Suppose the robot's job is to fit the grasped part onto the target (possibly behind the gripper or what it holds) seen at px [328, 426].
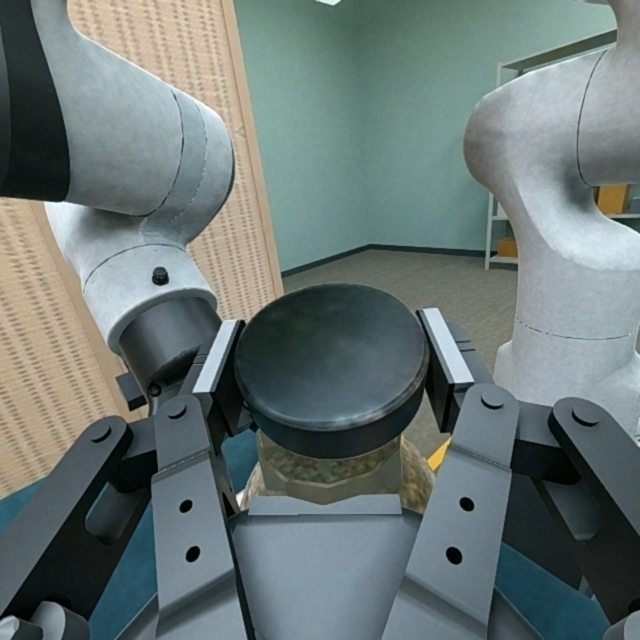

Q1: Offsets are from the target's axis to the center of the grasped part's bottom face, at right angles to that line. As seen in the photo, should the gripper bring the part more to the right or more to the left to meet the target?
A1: It should bring it more to the left.

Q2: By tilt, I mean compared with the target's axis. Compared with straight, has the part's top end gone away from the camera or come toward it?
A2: Toward

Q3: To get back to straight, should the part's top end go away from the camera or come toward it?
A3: Away
